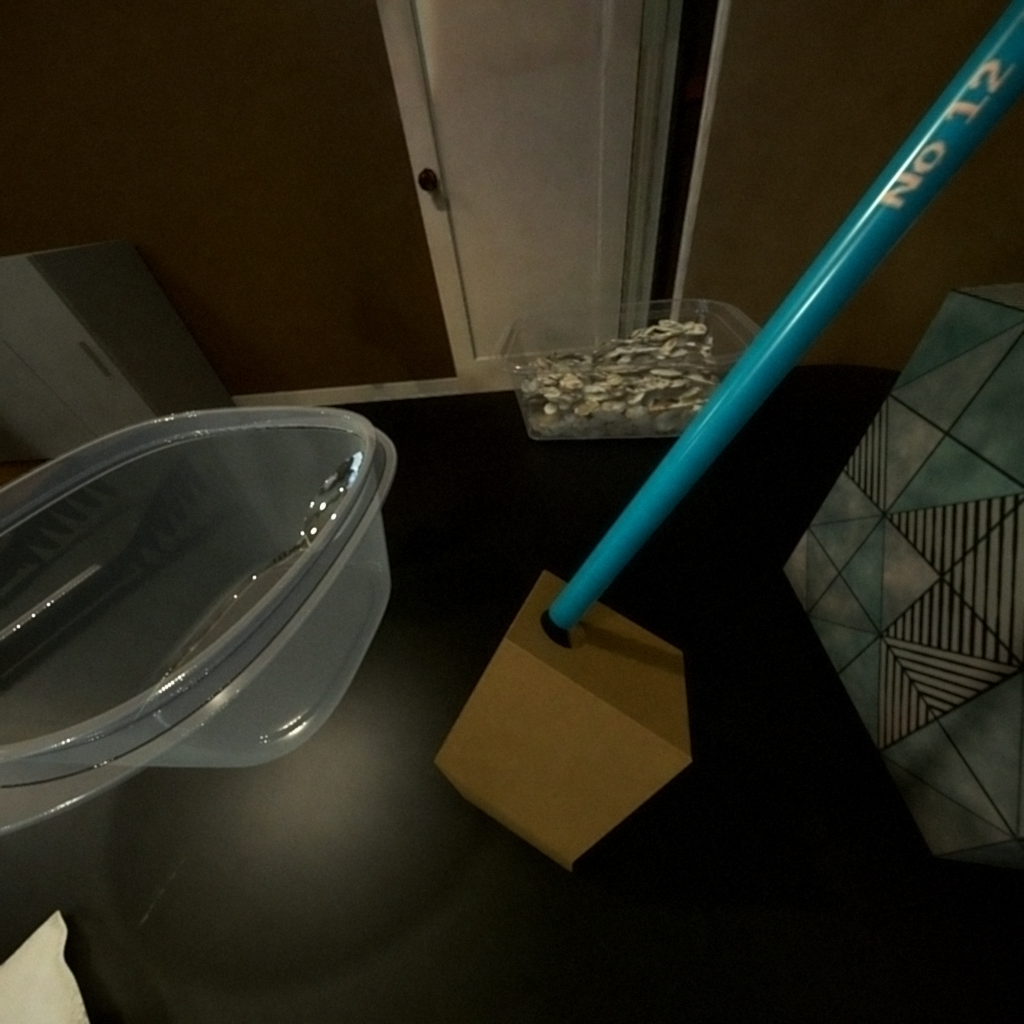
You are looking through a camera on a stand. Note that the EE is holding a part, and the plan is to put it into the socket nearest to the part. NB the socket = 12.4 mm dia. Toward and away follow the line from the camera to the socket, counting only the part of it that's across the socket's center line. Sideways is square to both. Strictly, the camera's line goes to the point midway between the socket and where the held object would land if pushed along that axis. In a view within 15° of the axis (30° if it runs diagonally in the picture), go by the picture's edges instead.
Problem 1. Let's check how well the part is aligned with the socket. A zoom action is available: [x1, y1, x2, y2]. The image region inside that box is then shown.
[490, 540, 650, 700]
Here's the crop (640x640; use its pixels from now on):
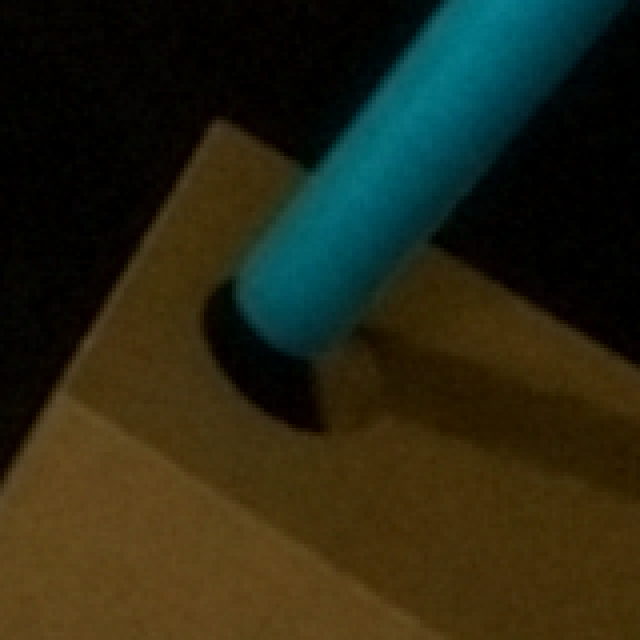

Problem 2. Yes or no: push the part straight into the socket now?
No. Swing the part's tail end 4 degrees left, pivoting on its leading end. Then push it straight in.

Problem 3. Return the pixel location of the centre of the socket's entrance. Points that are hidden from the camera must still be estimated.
(291, 352)

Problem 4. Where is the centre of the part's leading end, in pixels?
(281, 316)

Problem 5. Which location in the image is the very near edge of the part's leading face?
(260, 347)

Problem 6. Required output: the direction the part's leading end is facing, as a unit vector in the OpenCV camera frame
[-0.44, 0.76, 0.47]

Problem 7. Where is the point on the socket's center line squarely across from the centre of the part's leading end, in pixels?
(301, 337)

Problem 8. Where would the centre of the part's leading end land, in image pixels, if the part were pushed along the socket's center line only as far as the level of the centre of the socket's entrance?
(271, 331)
